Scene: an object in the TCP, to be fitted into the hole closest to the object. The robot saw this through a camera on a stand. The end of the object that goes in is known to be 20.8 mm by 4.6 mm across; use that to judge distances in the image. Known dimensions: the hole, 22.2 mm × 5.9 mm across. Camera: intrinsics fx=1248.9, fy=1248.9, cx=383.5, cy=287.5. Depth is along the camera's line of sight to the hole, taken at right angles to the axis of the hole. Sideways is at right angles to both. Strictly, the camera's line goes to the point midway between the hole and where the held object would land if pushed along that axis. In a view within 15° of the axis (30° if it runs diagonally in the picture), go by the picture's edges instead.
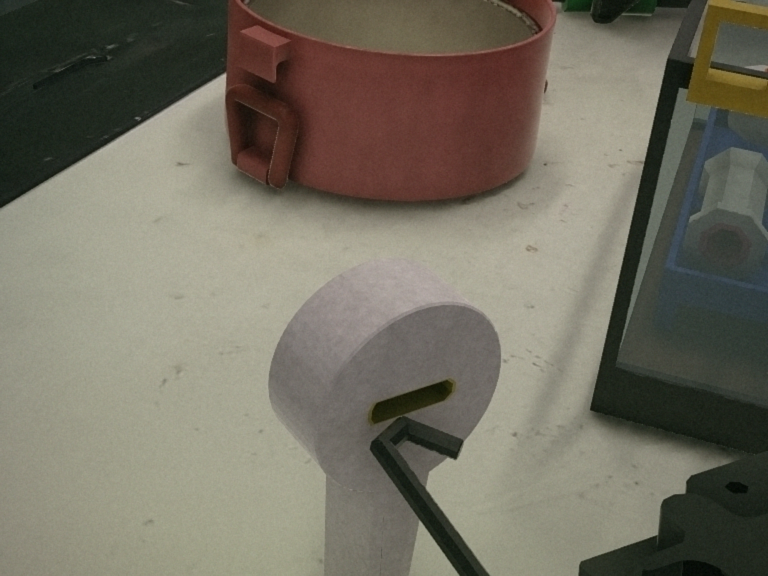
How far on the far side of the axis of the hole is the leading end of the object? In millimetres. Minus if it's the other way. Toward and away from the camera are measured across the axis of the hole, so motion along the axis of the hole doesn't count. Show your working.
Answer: Leading end at (397, 421), hole at (412, 401)
Gap along the axis ≈ 4.3 mm
Pushed straight in, it lands at (386, 410)
Its miss has a component of 12.6 px to the near side
Scale that way ≈ 2.81 px/mm
Offset = 12.6 / 2.81 = 4.5 mm
Final answer: -4.5
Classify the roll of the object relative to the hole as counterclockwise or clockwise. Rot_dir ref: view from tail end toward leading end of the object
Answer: Clockwise
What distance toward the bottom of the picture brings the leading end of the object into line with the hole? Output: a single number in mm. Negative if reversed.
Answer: -5.6
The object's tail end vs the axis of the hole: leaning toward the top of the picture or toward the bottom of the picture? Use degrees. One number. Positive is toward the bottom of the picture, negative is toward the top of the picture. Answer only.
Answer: 6
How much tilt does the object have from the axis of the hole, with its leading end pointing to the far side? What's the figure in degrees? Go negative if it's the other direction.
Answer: 2
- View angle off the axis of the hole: 51°
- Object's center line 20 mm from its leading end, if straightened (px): (449, 474)
